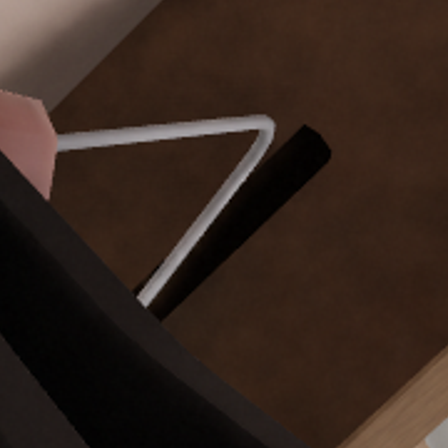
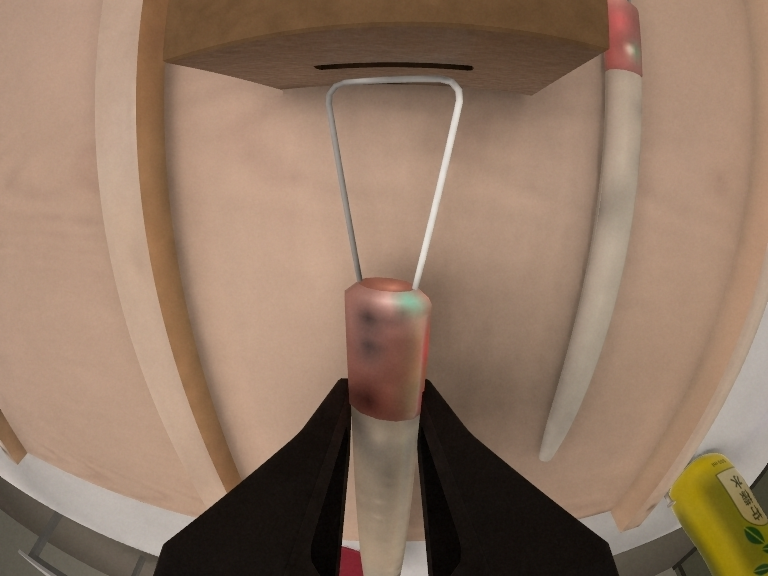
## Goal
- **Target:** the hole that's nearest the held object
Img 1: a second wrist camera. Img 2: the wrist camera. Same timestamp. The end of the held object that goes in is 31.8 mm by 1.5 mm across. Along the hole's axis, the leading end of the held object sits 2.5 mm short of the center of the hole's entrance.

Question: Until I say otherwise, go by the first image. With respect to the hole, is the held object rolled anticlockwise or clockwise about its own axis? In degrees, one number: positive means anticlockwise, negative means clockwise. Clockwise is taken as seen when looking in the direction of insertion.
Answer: 8
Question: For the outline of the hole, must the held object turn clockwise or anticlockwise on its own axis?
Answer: clockwise
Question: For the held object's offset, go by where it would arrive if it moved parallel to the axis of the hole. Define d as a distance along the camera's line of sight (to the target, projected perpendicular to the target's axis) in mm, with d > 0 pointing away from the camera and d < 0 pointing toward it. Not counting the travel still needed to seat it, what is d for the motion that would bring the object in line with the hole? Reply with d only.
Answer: -0.7
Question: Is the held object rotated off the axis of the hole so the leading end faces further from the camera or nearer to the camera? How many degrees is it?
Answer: 1 degree nearer
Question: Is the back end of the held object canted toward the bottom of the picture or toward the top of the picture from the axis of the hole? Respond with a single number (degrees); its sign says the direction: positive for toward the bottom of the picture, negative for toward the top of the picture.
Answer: 1
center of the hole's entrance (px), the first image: (208, 246)
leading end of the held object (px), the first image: (195, 236)
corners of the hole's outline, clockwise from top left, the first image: (83, 336), (308, 120), (337, 153), (110, 370)
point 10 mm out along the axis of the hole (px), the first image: (174, 242)
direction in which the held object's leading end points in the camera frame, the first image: [0.36, 0.11, 0.93]
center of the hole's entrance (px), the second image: (391, 64)
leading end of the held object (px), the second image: (390, 76)
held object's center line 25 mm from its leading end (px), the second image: (389, 184)
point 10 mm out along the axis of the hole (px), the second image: (390, 107)
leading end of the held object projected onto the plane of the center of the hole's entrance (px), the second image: (391, 66)
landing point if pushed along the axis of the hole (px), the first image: (203, 237)
